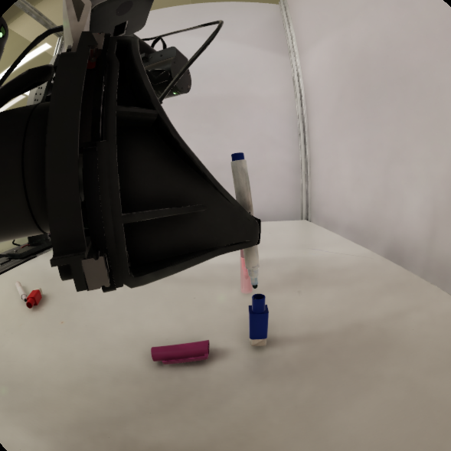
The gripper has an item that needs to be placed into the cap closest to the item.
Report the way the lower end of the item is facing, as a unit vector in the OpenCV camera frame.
[0.14, 0.97, 0.19]

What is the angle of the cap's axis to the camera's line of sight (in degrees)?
60

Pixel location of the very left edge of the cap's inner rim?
(253, 296)

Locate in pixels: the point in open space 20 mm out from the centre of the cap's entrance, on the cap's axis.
(258, 269)

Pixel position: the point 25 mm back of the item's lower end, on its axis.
(251, 253)

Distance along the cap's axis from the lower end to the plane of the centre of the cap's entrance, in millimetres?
5.2 mm

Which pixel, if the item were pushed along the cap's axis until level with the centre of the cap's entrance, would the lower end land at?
(255, 295)

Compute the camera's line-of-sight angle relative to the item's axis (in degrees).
63

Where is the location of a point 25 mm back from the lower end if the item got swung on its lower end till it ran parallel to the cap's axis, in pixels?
(255, 252)

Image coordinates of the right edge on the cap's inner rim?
(264, 296)

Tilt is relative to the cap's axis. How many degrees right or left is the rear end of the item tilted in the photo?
6° left.

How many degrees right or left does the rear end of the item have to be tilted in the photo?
6° right.

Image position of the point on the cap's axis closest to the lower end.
(258, 289)

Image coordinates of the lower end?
(255, 288)

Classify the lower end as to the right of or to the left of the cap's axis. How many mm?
2.2 mm left

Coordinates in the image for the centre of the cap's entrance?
(258, 296)
